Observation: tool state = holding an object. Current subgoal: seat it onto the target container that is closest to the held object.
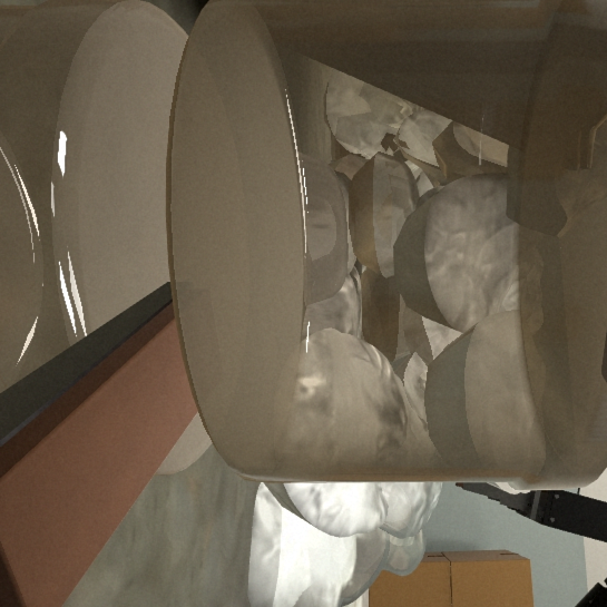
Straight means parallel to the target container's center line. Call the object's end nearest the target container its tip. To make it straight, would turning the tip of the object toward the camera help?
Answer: Yes
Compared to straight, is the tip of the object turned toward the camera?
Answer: No
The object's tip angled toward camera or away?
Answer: away
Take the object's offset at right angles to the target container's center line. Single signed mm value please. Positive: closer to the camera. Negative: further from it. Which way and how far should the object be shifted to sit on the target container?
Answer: -10
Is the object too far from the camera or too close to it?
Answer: Too close to the camera, by 10 mm.
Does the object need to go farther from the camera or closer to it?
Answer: Farther from the camera, by 10 mm.
